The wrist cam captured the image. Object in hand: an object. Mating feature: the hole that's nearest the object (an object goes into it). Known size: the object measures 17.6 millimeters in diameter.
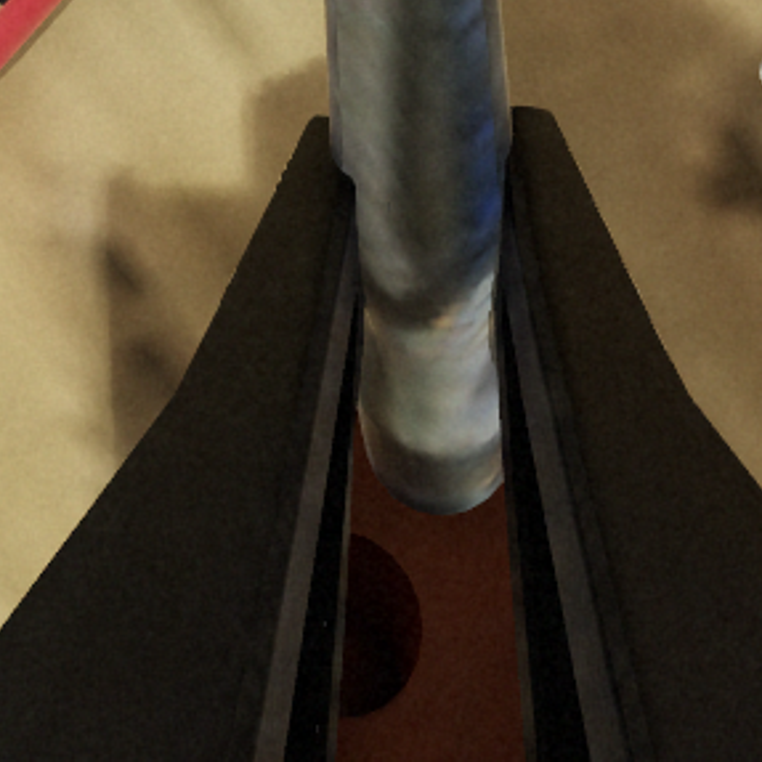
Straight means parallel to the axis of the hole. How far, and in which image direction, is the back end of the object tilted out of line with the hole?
10° to the left
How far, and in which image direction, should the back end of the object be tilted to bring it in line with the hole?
10° to the right
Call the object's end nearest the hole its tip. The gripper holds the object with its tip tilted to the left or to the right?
The tip is tilted to the right.
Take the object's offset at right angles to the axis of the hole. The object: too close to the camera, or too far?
Too far
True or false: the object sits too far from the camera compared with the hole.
True
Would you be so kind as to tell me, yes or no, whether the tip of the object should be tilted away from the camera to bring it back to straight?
No
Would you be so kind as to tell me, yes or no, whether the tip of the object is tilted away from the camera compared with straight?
Yes
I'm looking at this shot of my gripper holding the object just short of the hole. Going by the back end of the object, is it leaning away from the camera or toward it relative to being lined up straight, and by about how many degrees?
Toward the camera, 16°
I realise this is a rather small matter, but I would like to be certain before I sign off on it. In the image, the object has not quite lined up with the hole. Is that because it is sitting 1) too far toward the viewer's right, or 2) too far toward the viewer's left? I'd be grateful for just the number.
1
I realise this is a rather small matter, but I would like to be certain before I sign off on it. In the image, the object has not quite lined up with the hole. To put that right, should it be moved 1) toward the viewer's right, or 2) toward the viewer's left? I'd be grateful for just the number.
2
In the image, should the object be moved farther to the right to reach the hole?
No
